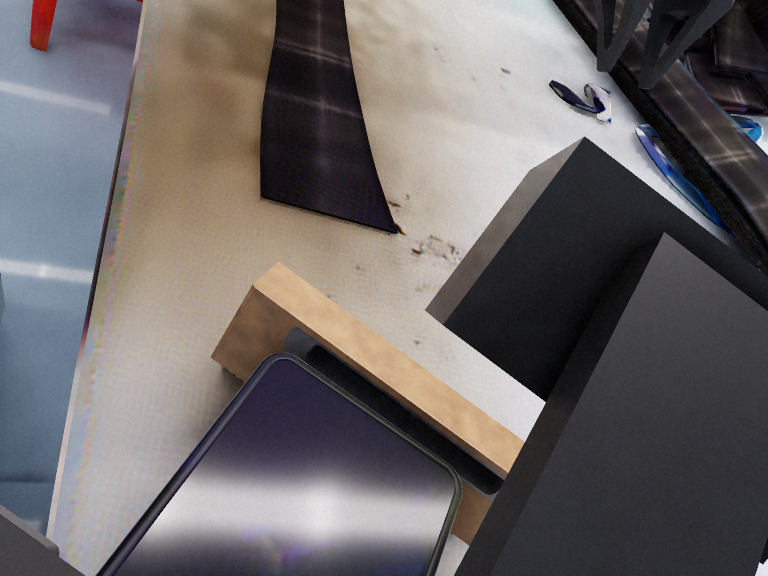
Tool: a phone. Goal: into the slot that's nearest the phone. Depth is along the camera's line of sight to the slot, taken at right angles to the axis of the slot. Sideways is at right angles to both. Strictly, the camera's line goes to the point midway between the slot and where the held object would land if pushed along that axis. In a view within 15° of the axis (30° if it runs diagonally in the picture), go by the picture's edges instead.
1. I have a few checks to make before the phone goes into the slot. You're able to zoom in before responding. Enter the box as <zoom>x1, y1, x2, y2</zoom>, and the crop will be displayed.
<zoom>160, 116, 620, 576</zoom>
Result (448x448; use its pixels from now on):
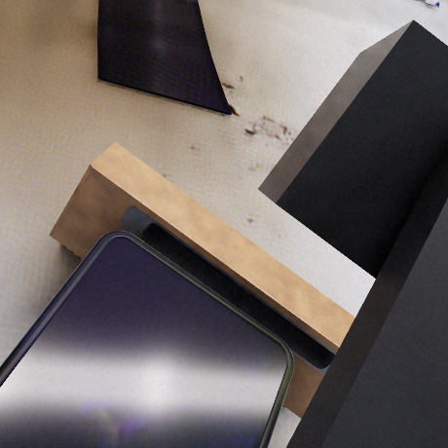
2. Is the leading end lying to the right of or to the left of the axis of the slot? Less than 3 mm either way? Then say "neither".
Left
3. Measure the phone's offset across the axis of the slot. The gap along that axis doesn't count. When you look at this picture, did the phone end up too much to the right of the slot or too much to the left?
left
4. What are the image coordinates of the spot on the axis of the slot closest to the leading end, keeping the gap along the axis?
(235, 302)
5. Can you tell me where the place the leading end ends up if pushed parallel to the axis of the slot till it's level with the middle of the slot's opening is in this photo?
(206, 285)
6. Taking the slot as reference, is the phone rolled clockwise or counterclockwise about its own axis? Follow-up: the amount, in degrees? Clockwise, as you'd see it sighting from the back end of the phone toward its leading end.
Clockwise, 0.8 degrees
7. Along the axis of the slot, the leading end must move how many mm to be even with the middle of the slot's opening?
2.9 mm
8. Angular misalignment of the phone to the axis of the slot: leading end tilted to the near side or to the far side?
Near side
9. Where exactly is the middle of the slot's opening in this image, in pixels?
(237, 296)
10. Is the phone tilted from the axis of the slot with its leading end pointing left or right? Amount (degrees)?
Right, 0.8 degrees
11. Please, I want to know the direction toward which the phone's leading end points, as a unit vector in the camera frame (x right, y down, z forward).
[0.37, -0.58, 0.73]
